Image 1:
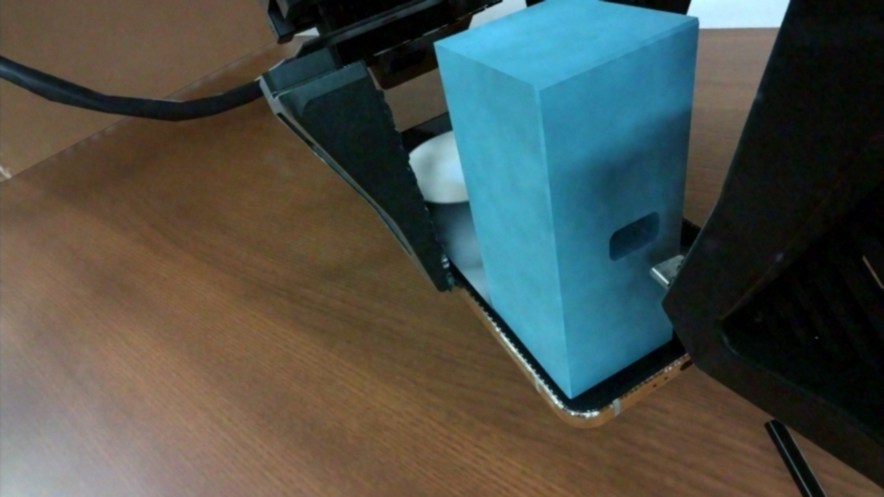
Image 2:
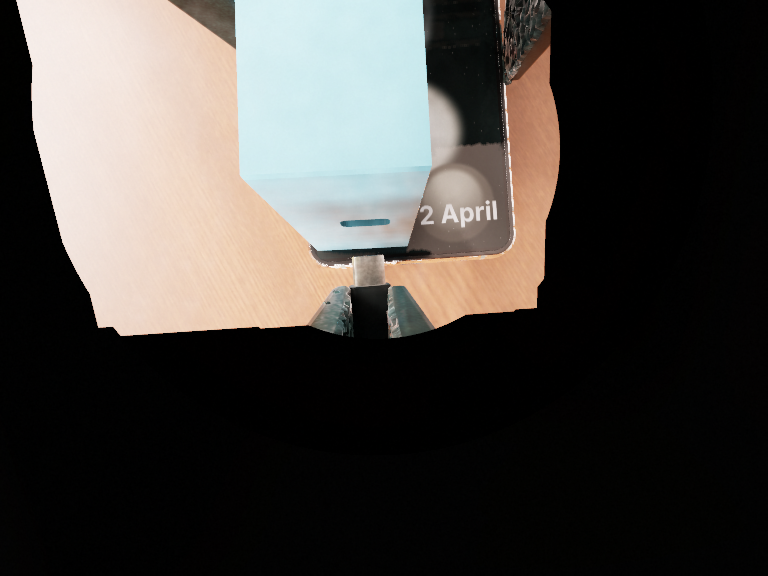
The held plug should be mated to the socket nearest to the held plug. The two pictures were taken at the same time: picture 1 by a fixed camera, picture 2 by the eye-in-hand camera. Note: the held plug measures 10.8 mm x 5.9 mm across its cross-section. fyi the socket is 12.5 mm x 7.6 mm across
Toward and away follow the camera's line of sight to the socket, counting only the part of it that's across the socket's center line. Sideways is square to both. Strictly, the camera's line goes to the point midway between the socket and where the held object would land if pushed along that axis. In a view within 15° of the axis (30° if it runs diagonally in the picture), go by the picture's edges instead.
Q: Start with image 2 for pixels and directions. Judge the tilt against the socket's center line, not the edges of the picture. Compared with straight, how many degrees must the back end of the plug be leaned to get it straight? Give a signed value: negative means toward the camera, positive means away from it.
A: -12°

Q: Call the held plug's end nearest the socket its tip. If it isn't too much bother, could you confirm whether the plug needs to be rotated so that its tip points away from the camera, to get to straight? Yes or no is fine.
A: Yes

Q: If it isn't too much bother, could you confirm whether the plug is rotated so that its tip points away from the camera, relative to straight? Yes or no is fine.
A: No

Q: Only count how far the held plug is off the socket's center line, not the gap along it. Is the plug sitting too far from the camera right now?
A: Yes
